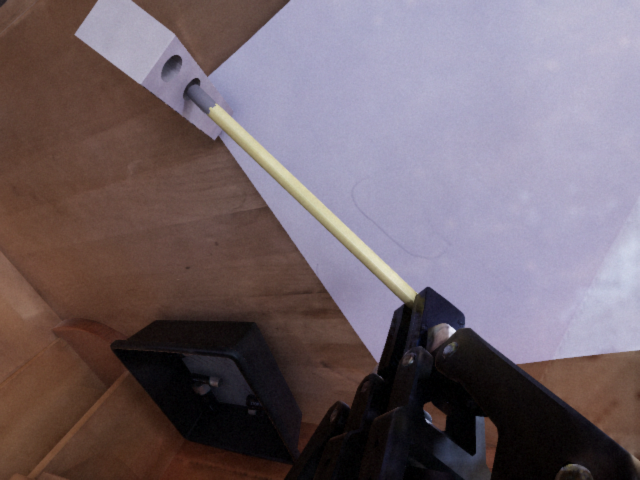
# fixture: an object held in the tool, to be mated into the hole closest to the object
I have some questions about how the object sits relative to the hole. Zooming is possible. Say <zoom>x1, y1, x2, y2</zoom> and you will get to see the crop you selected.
<zoom>150, 60, 250, 160</zoom>
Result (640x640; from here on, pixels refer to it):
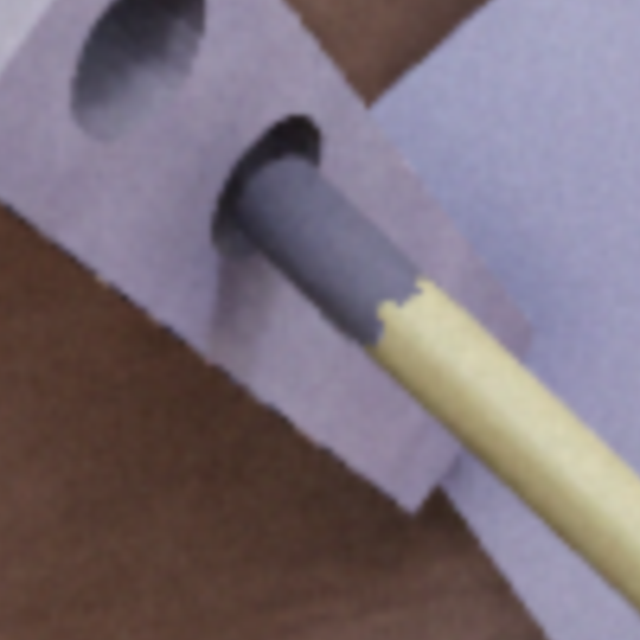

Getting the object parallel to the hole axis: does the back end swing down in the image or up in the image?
up

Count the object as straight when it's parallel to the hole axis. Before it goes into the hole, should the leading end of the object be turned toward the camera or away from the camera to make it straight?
toward

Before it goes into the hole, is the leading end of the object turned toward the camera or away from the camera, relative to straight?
away

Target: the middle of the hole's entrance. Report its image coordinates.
[267, 188]

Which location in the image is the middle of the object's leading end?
[270, 194]

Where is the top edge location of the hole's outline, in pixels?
[314, 119]

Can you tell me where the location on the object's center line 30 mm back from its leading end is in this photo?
[557, 466]

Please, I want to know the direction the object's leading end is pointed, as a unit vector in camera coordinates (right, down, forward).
[-0.72, -0.69, 0.08]

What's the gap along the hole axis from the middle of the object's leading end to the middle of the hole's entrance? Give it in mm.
0.6 mm

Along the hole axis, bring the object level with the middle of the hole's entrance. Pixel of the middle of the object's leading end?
[263, 188]

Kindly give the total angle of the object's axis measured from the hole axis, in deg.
11°
